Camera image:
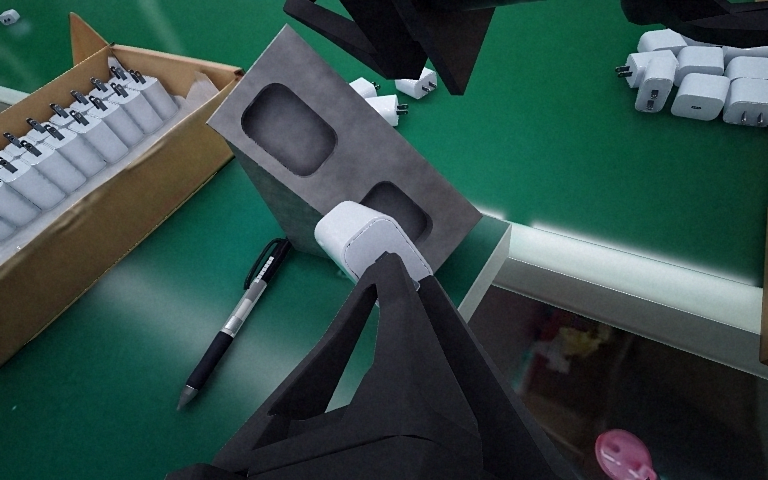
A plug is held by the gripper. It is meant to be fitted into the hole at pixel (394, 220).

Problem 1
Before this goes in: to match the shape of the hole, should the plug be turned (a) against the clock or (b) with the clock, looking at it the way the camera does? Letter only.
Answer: a

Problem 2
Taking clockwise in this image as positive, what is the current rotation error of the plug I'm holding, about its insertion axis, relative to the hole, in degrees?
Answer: +11.1°

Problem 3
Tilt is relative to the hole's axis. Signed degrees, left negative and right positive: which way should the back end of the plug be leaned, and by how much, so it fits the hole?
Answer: -8.9°

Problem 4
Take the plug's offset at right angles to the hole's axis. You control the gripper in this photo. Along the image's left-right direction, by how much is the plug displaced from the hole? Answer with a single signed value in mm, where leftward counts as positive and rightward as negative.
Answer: +31 mm

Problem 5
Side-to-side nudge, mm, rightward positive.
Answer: 31 mm

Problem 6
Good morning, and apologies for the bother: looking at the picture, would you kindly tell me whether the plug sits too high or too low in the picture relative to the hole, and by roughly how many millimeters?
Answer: Too low, by 3 mm

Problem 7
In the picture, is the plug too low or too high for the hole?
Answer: It's too low in the picture.

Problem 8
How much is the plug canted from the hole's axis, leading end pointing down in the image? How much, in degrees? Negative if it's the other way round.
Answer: 1.0

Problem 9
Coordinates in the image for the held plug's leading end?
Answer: (354, 243)

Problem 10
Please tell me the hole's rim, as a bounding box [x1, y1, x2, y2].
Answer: [347, 173, 438, 264]

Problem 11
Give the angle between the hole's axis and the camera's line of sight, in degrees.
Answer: 20.3

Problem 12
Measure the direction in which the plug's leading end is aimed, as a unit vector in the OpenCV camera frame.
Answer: [-0.40, -0.22, 0.89]

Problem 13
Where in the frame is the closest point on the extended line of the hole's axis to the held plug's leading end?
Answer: (413, 234)

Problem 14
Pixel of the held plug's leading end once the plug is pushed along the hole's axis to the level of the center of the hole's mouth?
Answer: (344, 228)
